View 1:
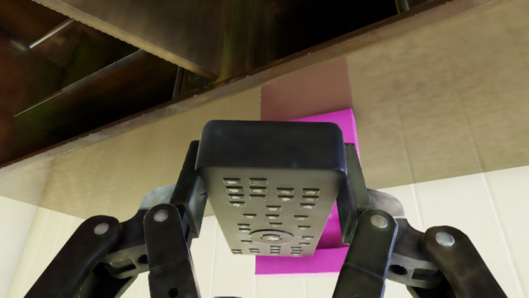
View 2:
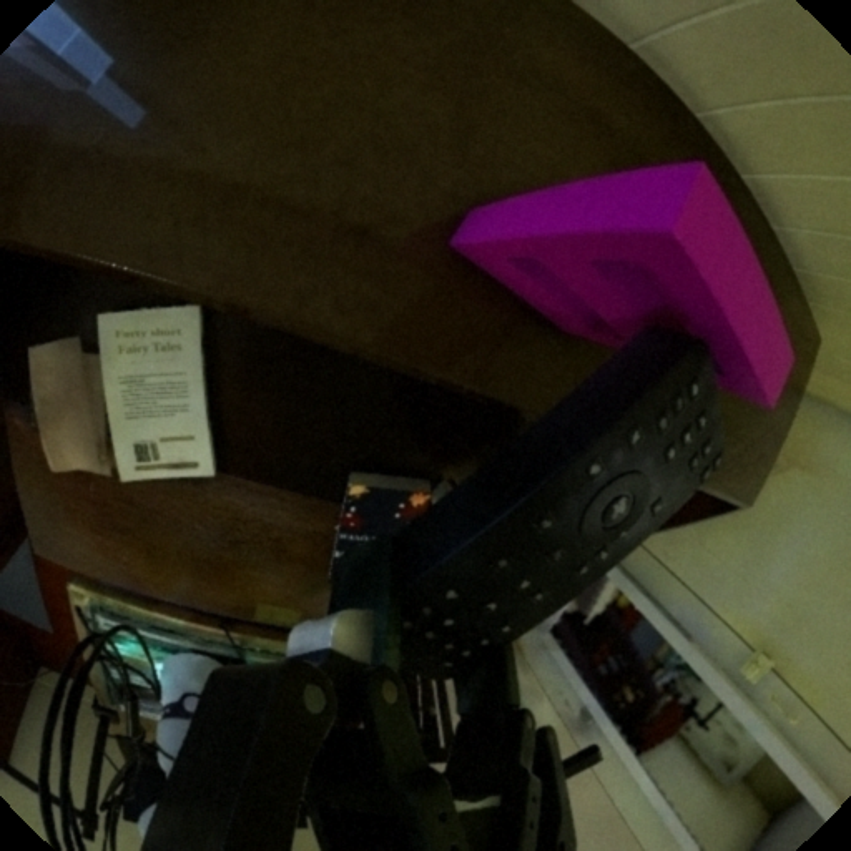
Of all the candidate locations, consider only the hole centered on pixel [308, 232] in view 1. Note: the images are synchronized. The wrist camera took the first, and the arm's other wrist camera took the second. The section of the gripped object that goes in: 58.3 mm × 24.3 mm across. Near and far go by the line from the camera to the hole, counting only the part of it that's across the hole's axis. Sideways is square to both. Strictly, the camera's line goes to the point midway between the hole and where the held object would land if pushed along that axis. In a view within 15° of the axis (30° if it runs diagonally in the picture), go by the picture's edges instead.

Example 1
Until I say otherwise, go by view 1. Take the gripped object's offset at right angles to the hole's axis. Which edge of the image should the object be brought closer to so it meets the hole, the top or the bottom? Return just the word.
top
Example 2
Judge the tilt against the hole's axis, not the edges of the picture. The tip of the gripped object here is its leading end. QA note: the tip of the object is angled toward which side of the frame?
Left
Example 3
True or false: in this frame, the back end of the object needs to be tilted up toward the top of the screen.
False
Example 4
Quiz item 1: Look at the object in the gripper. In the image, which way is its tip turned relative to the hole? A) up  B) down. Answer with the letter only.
B
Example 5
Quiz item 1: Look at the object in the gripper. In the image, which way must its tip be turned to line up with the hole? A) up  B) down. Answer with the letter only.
A
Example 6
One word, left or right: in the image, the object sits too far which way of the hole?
left
